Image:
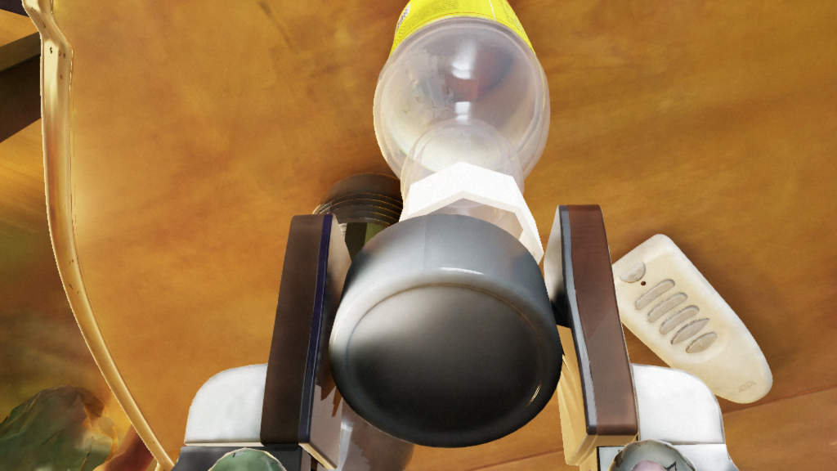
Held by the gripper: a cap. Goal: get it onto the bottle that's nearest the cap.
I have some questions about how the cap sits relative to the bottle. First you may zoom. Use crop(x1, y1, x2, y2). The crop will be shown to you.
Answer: crop(220, 81, 610, 471)
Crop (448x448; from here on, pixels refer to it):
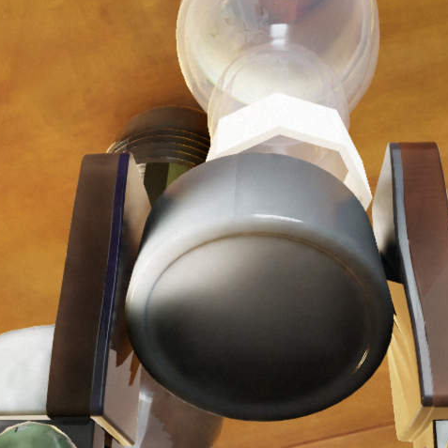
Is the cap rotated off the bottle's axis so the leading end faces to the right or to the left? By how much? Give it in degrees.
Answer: 0°
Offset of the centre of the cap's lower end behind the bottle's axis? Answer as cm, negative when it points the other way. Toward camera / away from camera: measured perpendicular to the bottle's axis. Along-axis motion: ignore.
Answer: -0.21
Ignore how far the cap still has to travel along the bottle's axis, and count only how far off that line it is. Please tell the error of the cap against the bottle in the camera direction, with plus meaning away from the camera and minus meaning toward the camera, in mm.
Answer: -2.1 mm
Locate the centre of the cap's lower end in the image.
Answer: [257, 251]
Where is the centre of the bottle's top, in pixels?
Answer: [283, 203]
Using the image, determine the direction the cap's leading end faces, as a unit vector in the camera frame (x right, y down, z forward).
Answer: [0.03, -0.50, 0.87]
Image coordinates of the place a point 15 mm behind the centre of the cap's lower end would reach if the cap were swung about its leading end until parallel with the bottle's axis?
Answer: [258, 318]
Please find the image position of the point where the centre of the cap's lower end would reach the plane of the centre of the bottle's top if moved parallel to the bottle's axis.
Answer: [256, 194]
